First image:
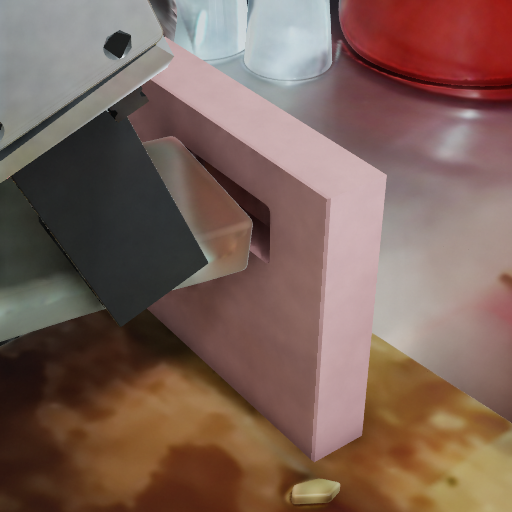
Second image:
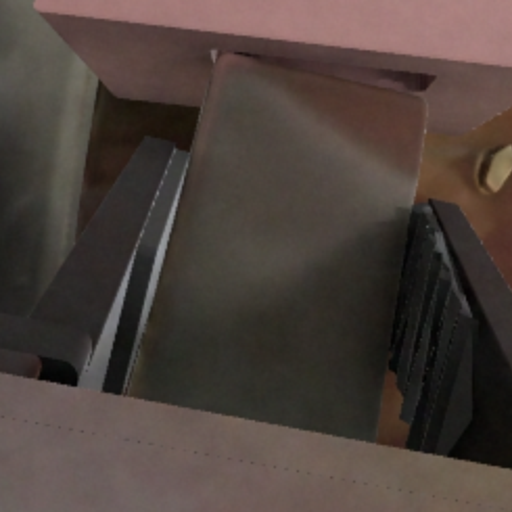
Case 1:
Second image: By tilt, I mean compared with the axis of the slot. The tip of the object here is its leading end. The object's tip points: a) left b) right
b
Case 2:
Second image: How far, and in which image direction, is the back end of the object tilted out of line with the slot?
5° to the left
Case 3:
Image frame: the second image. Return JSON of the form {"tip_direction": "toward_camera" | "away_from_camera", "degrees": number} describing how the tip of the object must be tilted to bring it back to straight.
{"tip_direction": "toward_camera", "degrees": 3}
